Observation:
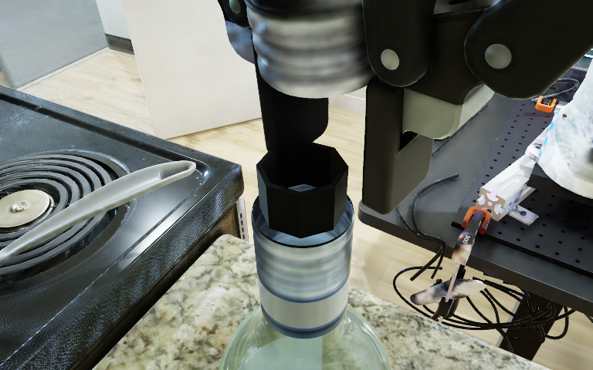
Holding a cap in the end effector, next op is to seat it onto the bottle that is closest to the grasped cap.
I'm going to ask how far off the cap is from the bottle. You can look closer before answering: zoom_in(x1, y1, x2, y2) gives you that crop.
zoom_in(200, 0, 530, 330)
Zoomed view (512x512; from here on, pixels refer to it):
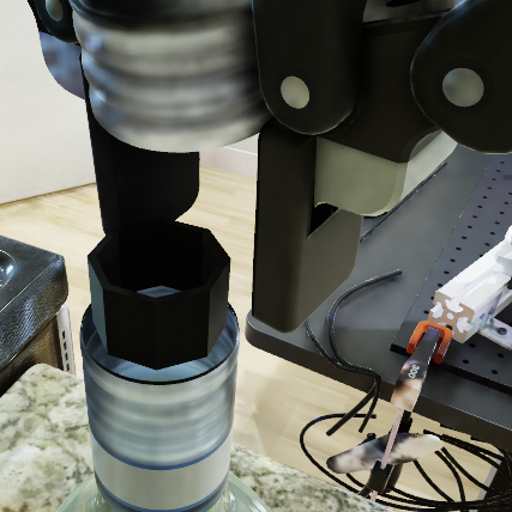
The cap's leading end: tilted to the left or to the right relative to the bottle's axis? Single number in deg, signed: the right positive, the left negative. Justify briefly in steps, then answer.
Leading end at (193, 93)
10 mm back along its center line: (186, 28)
If it were straight, that would be at (194, 24)
The difference has a component of 7.9 px to the left
At about 7.39 px/mm, that's 7.9 / 7.39 = 1.1 mm
Its tail end leans asin(1.1 / 10) = 6° that way, so its leading end points to the right
Answer: +6
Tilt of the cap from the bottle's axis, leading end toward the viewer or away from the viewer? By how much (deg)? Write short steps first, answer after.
If it were straight, the cap would be seen about 66° from end-on
It's seen about 59° from end-on
Its tail end leans 66 - 59 = 7° toward the viewer, so its leading end points away from the viewer
Answer: 7° away
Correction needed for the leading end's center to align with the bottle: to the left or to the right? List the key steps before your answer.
Leading end at (193, 93), bottle at (159, 257)
Gap along the axis ≈ 28.7 mm
Pushed straight on, it lands at (189, 253)
Its miss has a component of 30.6 px to the right
Scale that way ≈ 5.89 px/mm
Offset = 30.6 / 5.89 = 5.2 mm
Answer: Left
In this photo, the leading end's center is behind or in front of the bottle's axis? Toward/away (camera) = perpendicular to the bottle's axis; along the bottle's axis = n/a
Behind
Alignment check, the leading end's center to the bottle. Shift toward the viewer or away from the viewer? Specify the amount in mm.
1.2 mm toward
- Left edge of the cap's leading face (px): (92, 103)
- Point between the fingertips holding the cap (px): (225, 251)
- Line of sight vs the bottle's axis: 53°
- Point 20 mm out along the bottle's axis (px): (157, 151)
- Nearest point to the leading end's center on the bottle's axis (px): (156, 97)
